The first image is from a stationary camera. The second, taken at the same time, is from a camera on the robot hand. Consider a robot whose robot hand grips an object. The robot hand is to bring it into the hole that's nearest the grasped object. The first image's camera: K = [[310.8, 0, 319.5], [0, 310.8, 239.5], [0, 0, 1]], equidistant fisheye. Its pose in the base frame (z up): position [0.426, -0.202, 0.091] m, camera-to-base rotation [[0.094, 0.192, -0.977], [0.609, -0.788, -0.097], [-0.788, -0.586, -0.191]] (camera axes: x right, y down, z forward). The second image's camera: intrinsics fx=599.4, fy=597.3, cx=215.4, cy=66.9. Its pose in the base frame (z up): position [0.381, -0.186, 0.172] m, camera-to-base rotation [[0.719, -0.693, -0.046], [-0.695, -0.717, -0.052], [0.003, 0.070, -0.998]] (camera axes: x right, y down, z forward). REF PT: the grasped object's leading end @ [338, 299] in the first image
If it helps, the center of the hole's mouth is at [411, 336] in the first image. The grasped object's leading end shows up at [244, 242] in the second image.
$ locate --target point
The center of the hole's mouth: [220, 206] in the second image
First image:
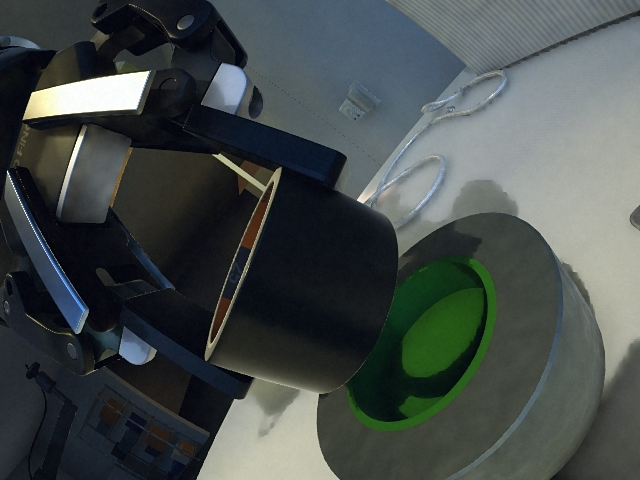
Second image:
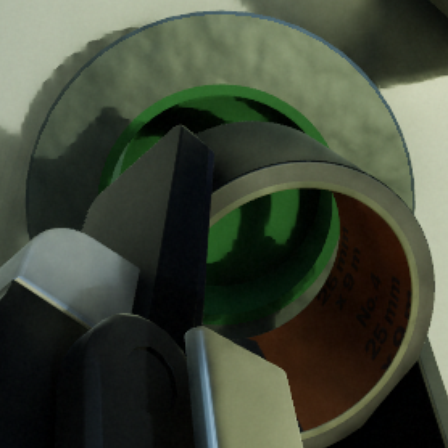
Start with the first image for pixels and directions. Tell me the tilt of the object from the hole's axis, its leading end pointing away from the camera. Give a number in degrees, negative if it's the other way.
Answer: 4
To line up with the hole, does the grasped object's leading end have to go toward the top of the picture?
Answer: yes
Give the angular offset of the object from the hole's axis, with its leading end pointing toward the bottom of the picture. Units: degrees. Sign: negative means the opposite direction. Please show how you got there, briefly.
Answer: Leading end at [338, 299]
20 mm back along its center line: [261, 270]
If it were straight, that would be at [270, 251]
The difference has a component of 20.5 px toward the bottom of the picture
At about 4.43 px/mm, that's 20.5 / 4.43 = 4.6 mm
Its tail end leans asin(4.6 / 20) = 13° that way, so its leading end points toward the top of the picture
=> -13
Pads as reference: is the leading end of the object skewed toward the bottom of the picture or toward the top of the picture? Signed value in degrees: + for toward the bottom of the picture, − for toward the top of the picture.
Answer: 1
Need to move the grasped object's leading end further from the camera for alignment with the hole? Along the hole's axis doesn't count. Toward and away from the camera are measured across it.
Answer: yes
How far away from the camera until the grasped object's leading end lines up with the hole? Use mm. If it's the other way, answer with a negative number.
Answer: 3.2
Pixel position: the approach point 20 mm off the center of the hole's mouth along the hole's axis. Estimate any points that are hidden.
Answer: [358, 300]
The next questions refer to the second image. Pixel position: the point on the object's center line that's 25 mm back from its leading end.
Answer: [292, 314]
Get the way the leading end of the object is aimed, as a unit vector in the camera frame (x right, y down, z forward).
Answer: [-0.24, -0.14, 0.96]
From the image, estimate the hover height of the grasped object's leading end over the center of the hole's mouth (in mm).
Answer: 25.8 mm
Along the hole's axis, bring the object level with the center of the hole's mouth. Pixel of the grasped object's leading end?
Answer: [238, 201]
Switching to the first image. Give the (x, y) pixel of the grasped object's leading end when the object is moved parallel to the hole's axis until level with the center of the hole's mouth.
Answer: [411, 348]
